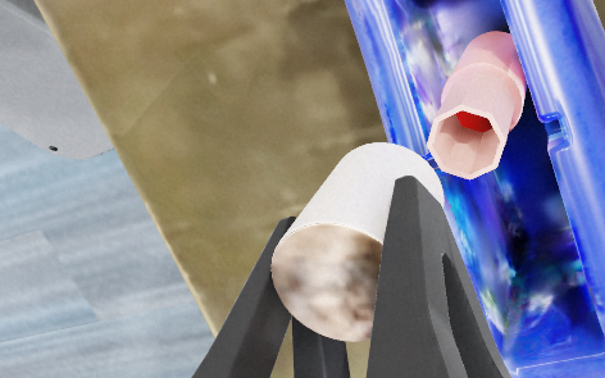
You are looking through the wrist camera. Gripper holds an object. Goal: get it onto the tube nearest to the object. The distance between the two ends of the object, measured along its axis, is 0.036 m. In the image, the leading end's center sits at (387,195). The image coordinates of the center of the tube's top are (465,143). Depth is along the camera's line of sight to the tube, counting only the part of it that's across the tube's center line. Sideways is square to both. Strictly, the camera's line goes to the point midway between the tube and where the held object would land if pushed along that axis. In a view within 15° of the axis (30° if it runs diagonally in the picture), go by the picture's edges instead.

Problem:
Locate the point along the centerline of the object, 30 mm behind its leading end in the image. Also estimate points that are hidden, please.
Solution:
(347,268)
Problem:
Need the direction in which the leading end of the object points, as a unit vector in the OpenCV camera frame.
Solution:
[0.24, -0.48, 0.84]
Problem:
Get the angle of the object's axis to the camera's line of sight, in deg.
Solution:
31°
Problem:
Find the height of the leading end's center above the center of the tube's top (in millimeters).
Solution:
31.1 mm
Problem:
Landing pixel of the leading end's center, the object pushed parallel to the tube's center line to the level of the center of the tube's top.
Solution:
(416,144)
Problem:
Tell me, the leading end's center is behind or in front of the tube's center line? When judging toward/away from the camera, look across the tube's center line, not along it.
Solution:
behind
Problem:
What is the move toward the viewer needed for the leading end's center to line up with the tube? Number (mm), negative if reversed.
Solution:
6.3
